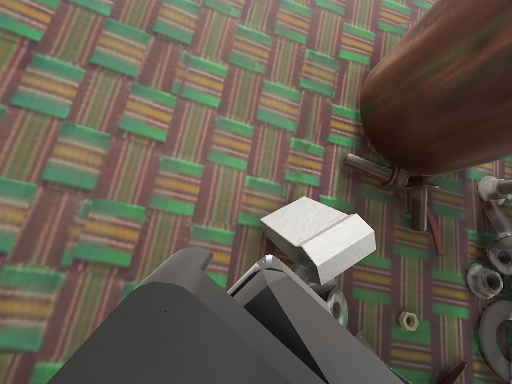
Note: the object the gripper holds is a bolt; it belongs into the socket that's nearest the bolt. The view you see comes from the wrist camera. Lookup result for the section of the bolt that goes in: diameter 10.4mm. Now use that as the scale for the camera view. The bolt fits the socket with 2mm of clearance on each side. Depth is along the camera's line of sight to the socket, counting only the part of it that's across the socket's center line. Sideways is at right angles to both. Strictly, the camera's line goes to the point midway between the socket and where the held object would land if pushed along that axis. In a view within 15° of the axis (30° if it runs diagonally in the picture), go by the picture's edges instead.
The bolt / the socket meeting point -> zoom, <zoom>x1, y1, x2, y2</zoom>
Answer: <zoom>250, 220, 350, 320</zoom>
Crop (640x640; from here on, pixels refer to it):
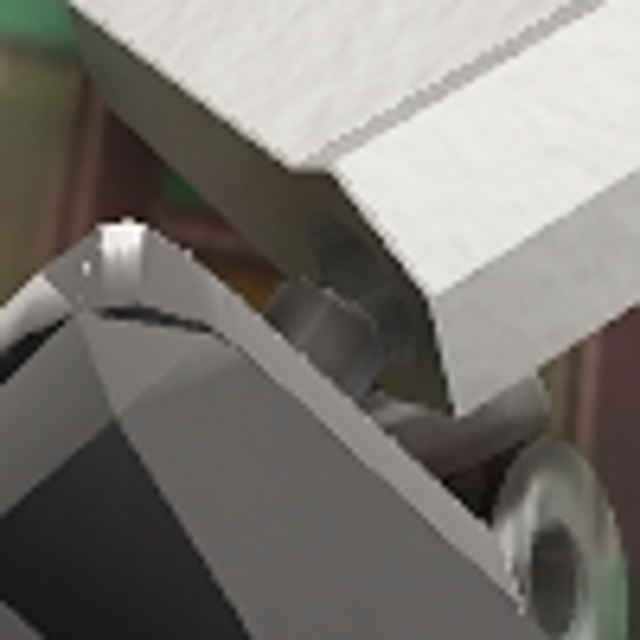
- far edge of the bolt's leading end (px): (320, 325)
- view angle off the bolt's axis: 71°
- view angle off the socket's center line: 71°

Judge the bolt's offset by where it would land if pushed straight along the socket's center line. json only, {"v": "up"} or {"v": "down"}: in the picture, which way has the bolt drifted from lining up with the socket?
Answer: {"v": "down"}

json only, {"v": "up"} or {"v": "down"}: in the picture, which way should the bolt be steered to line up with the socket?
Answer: {"v": "up"}
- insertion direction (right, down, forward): [0.86, -0.41, 0.30]

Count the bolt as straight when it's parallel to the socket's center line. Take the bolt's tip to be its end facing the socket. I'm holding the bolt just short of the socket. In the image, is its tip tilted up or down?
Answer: Up
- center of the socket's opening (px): (359, 287)
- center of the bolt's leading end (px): (338, 313)
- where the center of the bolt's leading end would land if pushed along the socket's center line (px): (360, 299)

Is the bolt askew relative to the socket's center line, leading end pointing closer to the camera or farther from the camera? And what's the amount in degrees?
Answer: farther, 3°
